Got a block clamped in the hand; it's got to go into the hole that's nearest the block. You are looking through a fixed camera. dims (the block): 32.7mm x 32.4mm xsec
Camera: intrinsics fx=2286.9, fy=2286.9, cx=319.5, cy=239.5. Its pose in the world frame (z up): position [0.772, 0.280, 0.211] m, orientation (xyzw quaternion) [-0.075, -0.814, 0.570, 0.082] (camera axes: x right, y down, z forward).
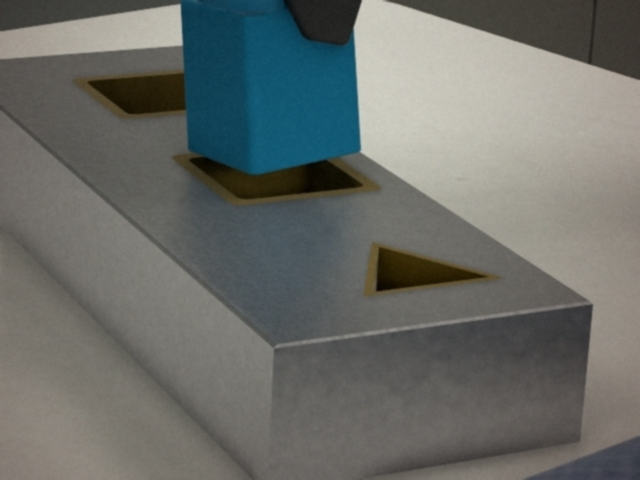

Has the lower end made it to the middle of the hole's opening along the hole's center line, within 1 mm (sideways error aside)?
No

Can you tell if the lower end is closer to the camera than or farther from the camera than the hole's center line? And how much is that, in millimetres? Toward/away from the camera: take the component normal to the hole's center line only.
0.0 mm
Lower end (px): [274, 150]
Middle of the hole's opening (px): [275, 172]

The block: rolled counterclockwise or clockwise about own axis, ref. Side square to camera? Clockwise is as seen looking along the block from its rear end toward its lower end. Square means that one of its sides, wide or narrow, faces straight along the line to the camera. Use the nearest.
Counterclockwise
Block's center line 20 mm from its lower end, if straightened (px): [277, 73]
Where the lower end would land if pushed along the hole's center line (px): [273, 172]
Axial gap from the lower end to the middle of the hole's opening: 5.7 mm
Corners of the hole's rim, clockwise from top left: [186, 158], [307, 146], [366, 186], [240, 200]

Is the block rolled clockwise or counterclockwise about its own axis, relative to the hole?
Counterclockwise
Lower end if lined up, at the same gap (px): [276, 150]

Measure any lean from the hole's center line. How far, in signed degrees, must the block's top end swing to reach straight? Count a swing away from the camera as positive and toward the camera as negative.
-2°

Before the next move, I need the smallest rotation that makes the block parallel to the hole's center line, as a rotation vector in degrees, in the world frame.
[-3, -5, 0]
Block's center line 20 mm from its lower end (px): [269, 72]

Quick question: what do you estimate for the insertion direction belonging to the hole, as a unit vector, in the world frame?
[0.00, 0.00, -1.00]

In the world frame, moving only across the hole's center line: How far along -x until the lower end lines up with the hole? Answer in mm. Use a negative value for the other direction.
0.5

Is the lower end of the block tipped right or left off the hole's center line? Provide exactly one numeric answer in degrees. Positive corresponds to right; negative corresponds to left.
5

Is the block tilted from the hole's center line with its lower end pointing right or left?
Right
